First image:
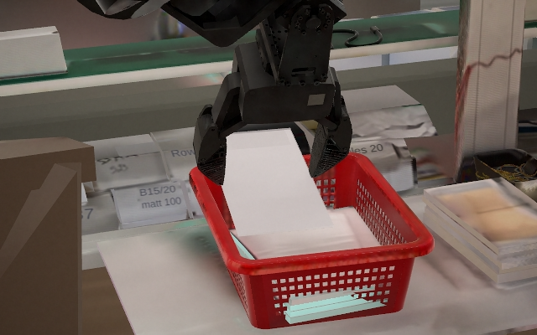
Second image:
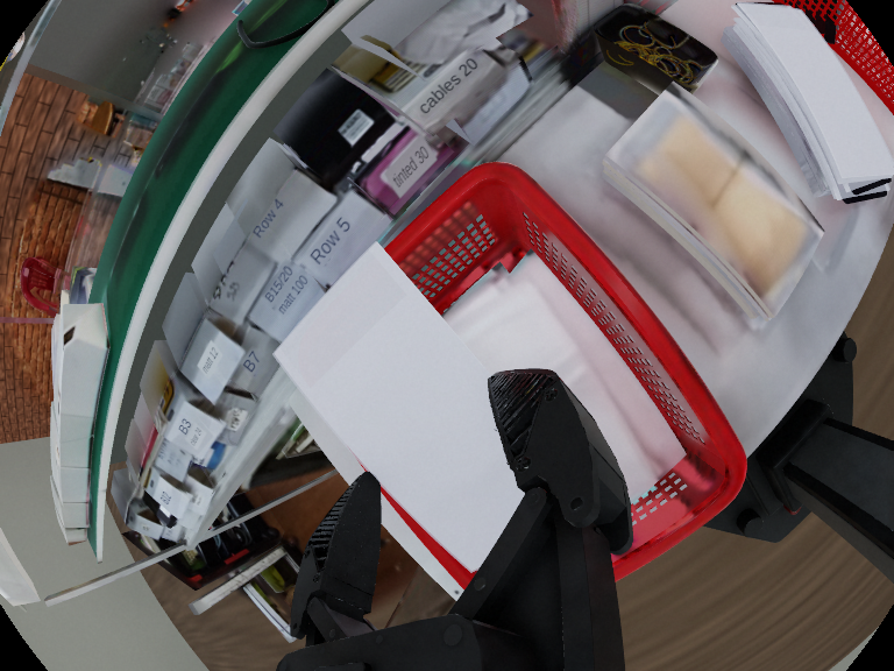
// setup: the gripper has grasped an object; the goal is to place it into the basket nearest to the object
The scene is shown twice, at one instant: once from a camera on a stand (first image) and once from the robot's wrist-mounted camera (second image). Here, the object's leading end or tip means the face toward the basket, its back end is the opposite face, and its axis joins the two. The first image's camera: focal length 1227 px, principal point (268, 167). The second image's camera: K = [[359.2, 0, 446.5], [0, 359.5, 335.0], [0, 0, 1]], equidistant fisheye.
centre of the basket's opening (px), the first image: (304, 202)
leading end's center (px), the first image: (265, 179)
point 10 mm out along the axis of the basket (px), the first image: (304, 193)
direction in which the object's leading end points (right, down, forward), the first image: [-0.03, 0.84, 0.54]
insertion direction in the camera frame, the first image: [0.02, 0.93, 0.37]
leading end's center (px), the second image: (428, 432)
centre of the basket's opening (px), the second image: (511, 422)
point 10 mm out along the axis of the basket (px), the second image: (508, 427)
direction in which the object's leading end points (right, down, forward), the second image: [0.19, -0.15, 0.97]
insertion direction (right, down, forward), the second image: [0.33, 0.00, 0.95]
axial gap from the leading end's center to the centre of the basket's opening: 18.8 mm
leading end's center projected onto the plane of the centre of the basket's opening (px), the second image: (441, 423)
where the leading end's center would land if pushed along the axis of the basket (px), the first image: (266, 197)

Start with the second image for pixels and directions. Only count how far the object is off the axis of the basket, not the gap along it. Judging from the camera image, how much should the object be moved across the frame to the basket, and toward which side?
39.1 mm toward the right

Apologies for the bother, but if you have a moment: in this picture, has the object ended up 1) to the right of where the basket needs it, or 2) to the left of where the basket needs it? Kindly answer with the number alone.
2

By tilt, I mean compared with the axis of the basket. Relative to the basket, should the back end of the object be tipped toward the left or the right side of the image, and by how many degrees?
Toward the left side, 8 degrees

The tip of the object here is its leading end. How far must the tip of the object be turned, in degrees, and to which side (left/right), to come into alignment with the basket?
8 degrees, right

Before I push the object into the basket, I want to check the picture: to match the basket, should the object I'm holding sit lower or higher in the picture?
higher

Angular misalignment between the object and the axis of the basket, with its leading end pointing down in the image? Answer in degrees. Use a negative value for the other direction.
-8

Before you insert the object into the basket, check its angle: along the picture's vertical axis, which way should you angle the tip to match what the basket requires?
Down

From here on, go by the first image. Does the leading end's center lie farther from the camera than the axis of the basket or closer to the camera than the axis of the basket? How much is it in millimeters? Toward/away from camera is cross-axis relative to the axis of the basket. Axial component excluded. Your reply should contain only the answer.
14.5 mm farther

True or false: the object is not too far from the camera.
False
